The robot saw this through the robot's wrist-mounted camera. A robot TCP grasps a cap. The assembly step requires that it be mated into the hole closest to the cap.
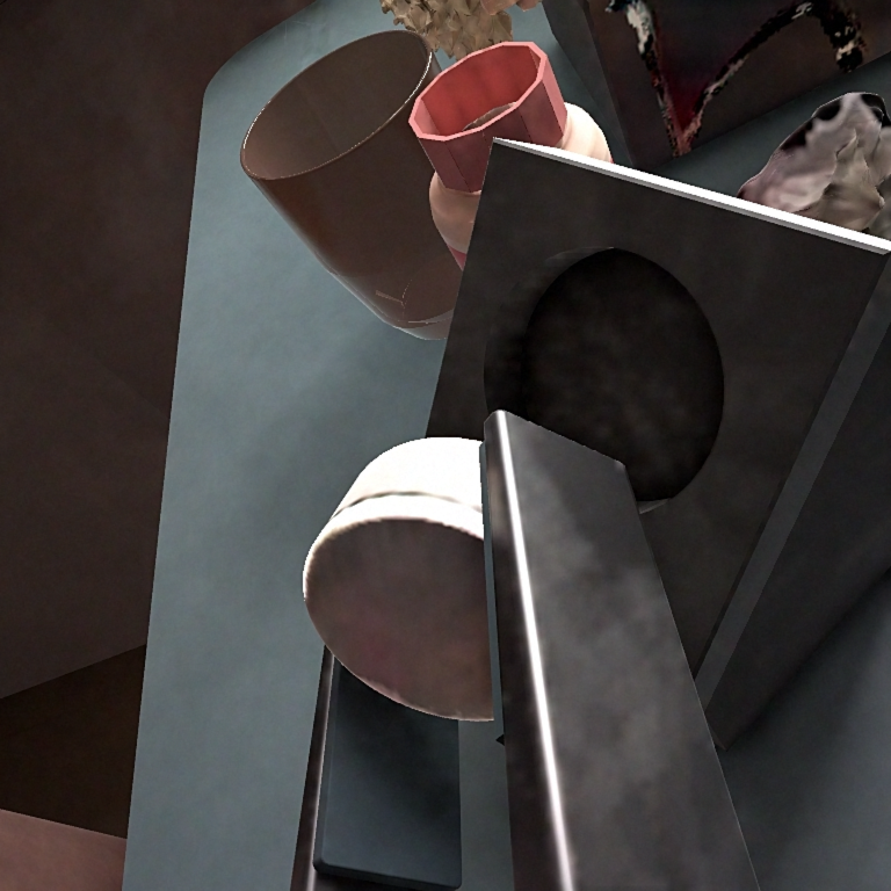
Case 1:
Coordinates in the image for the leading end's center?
(467, 542)
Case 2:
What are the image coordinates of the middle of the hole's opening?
(590, 386)
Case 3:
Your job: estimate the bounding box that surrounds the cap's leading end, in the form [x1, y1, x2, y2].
[349, 433, 595, 635]
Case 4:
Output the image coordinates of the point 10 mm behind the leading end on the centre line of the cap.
(450, 584)
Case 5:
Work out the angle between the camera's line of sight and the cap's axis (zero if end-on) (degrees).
43°
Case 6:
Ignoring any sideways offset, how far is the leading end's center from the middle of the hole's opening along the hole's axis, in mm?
18.5 mm
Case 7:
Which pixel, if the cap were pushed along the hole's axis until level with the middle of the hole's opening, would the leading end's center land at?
(533, 513)
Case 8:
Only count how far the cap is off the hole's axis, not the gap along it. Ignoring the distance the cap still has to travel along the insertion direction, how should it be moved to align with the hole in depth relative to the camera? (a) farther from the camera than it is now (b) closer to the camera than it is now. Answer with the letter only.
b
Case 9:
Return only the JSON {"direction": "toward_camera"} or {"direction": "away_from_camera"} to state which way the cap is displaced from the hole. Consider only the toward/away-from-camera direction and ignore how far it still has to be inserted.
{"direction": "away_from_camera"}
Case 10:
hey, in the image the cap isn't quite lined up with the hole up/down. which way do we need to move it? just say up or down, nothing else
up
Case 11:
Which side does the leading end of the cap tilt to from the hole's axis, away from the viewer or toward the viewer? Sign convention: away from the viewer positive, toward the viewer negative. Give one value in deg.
13
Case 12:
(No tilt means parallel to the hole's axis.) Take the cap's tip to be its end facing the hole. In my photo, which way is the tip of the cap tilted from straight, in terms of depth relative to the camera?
Away from the camera
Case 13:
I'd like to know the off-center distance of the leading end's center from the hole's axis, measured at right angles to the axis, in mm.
26.3 mm
